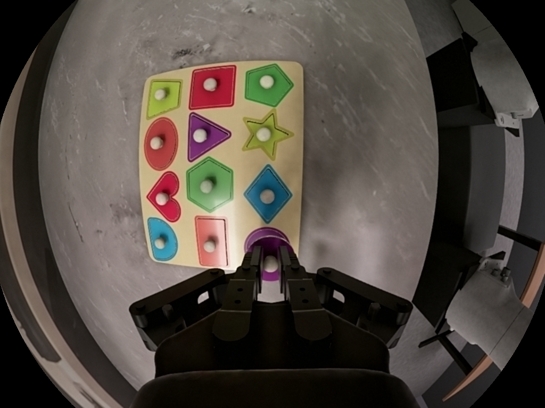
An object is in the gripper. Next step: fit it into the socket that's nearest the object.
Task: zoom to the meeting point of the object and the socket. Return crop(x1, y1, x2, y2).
crop(220, 190, 320, 290)
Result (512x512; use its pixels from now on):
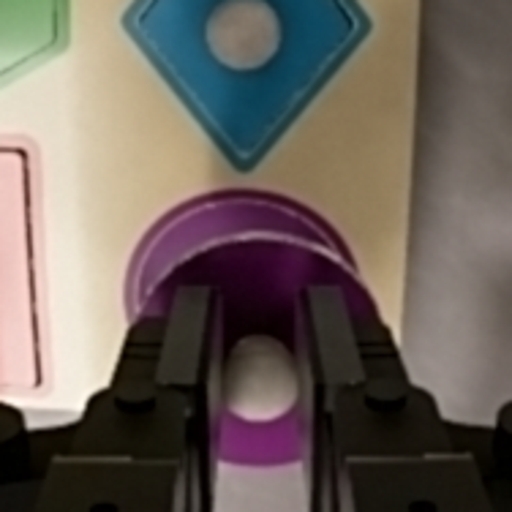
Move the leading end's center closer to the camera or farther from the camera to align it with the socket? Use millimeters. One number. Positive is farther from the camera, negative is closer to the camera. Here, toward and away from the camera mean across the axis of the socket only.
8
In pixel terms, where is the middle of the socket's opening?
(242, 301)
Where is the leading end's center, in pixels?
(259, 350)
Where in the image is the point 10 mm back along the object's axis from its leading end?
(259, 377)
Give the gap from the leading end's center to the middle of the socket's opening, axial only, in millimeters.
37
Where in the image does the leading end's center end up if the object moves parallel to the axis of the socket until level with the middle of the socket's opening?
(261, 266)
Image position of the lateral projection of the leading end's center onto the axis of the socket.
(236, 391)
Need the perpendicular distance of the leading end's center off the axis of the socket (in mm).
9
